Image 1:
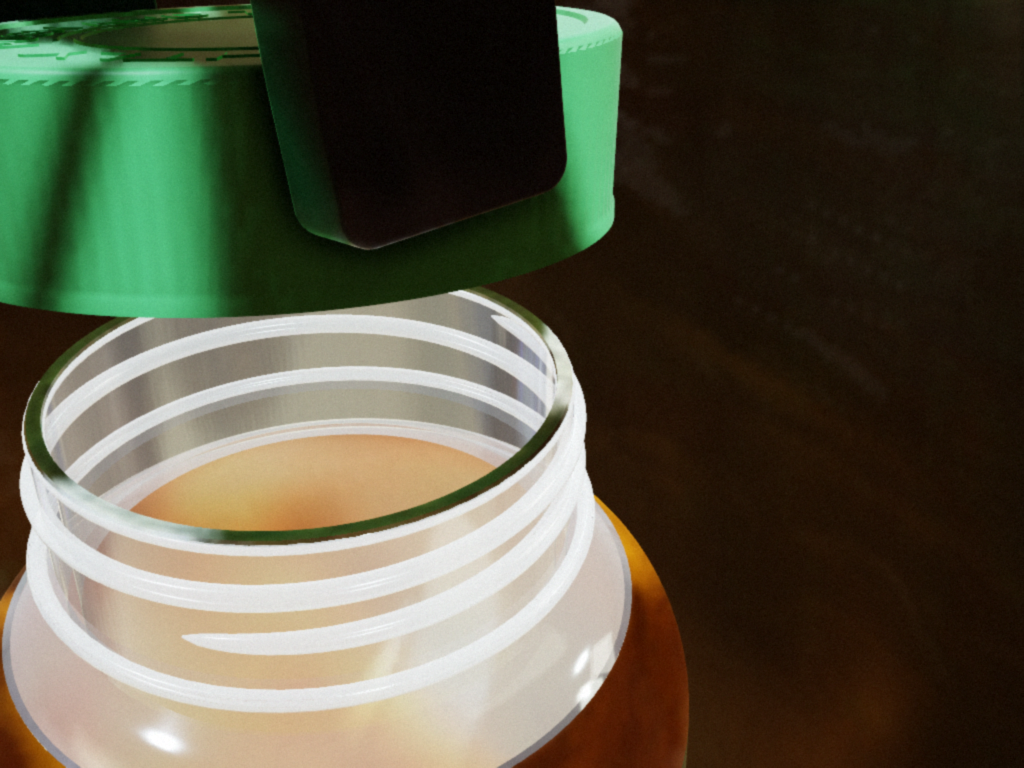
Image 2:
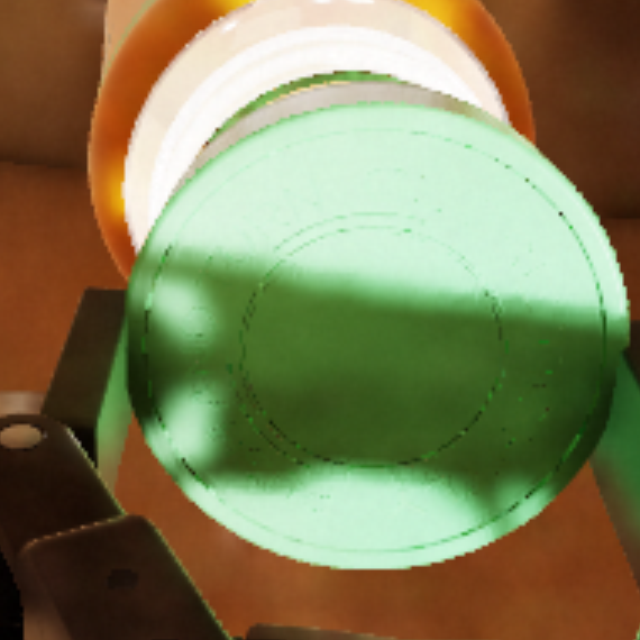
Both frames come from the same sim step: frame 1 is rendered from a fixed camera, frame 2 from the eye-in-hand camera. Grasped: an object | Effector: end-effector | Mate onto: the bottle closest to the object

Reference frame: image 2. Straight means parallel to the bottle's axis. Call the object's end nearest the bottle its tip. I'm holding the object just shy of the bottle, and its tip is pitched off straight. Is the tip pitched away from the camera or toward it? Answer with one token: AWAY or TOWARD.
AWAY

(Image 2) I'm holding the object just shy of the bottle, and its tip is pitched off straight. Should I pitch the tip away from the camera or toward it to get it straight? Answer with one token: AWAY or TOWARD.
TOWARD

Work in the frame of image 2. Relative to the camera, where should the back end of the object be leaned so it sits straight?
Away from the camera

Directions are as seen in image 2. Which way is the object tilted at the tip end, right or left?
Right

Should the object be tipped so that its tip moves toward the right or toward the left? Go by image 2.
Its tip should move toward the left.

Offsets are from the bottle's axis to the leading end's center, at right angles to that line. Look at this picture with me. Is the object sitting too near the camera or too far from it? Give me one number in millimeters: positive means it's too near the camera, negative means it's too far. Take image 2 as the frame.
-0.8 mm

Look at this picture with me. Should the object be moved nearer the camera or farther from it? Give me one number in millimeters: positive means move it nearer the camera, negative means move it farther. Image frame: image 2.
+0.8 mm
